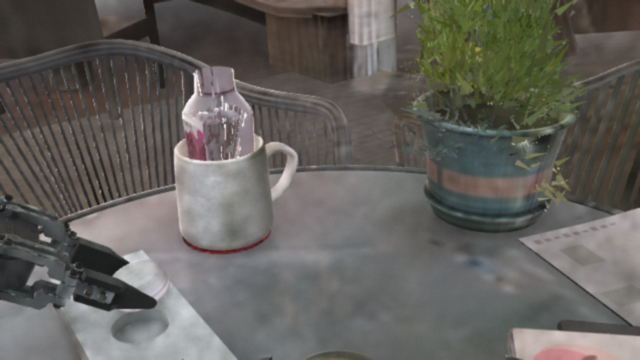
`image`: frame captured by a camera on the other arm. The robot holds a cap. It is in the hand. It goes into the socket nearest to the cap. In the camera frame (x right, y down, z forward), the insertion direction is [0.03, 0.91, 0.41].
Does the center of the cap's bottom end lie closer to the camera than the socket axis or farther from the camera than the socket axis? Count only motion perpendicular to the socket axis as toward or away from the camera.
Farther
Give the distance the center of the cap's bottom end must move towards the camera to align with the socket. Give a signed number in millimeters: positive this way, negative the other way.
9.6
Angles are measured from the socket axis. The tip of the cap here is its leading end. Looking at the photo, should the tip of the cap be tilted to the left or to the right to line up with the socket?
To the left.
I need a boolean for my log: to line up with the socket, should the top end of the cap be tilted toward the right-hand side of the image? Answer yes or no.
yes
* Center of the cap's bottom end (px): (143, 293)
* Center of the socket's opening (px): (140, 325)
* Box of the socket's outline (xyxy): [110, 308, 169, 343]
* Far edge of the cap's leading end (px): (140, 279)
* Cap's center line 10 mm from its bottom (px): (138, 283)
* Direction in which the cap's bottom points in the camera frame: [0.25, 0.85, 0.46]
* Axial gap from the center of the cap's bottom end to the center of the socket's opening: 21.1 mm
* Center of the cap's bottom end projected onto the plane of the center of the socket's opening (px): (147, 316)
